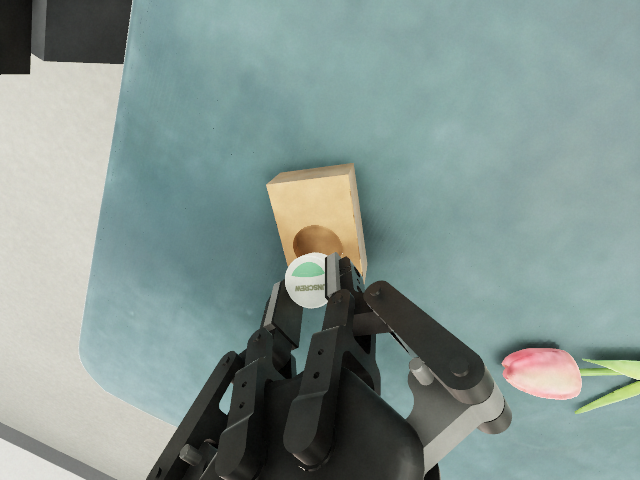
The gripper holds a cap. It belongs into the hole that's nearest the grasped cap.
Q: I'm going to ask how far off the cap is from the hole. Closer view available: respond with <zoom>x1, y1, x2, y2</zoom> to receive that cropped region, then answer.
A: <zoom>260, 210, 410, 360</zoom>
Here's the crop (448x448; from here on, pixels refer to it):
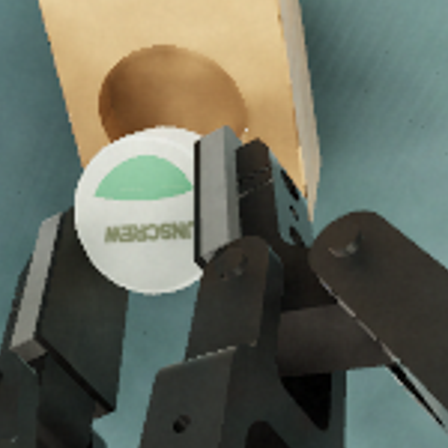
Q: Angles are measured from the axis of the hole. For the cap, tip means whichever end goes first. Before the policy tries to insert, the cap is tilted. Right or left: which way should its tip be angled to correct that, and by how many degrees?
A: Left, 14 degrees
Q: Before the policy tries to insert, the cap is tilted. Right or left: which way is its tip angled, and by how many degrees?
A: Right, 14 degrees
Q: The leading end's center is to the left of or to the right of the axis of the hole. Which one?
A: Right
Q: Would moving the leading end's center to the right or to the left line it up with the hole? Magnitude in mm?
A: 7 mm left
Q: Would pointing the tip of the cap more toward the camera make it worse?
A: No
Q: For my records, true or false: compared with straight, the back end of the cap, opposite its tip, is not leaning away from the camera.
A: True
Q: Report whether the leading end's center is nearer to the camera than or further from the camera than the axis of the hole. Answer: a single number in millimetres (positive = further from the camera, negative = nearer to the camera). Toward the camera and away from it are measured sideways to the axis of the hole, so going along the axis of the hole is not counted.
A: 8
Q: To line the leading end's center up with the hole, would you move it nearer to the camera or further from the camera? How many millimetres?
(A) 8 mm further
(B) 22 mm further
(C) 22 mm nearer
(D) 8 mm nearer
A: D
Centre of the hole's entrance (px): (171, 114)
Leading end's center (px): (169, 203)
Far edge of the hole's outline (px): (148, 172)
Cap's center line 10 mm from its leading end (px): (152, 211)
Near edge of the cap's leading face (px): (204, 137)
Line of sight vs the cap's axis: 21°
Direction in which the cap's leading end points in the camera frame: [0.31, -0.05, 0.95]
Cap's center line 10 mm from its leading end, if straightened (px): (158, 232)
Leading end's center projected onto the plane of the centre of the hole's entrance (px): (188, 153)
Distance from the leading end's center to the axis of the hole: 10 mm
